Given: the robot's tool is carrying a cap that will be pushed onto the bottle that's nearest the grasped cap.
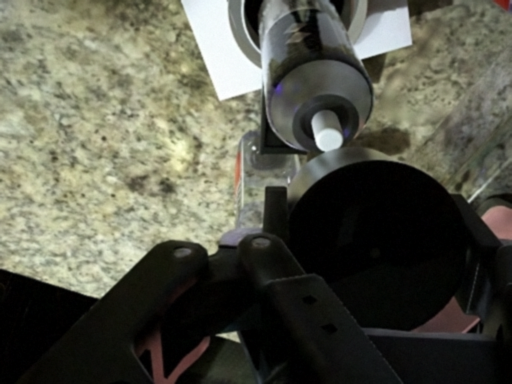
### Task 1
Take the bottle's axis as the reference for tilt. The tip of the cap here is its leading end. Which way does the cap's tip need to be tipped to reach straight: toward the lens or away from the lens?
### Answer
Toward the lens, by 27°.
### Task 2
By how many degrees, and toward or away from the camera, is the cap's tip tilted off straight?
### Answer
27 degrees, away from the camera.
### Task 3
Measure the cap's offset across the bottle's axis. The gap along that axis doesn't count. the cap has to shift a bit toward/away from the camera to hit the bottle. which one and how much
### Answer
toward, 8 mm
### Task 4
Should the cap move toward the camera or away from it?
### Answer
toward
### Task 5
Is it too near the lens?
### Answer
No
